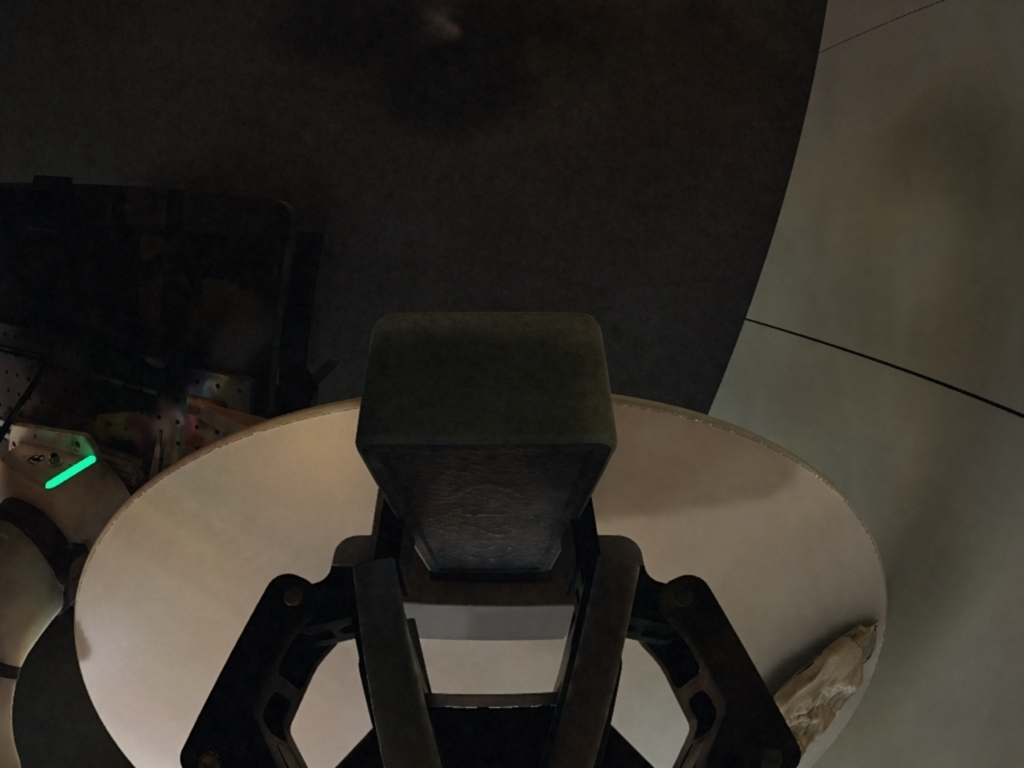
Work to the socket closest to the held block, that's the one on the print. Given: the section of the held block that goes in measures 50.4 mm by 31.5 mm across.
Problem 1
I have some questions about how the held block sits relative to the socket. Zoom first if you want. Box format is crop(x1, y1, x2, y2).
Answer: crop(160, 150, 720, 710)
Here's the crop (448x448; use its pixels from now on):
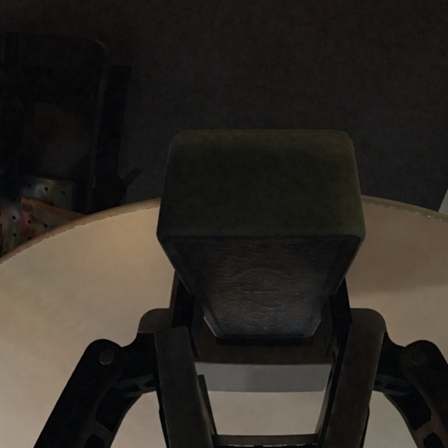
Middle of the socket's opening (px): (263, 318)
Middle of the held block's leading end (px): (263, 310)
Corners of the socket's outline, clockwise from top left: (216, 291), (307, 294), (313, 346), (212, 344)
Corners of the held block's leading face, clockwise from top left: (220, 283), (306, 282), (309, 337), (218, 338)
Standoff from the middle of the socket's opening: 8 mm
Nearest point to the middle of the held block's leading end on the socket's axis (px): (264, 310)
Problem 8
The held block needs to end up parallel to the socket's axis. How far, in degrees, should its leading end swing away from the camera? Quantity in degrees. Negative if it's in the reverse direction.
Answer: -17.6
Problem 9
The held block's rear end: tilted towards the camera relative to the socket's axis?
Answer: Yes
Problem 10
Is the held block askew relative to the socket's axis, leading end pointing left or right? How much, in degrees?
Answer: Right, 2.3°
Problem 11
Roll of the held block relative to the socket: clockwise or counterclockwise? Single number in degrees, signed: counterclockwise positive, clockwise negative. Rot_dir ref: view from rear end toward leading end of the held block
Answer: 0.0
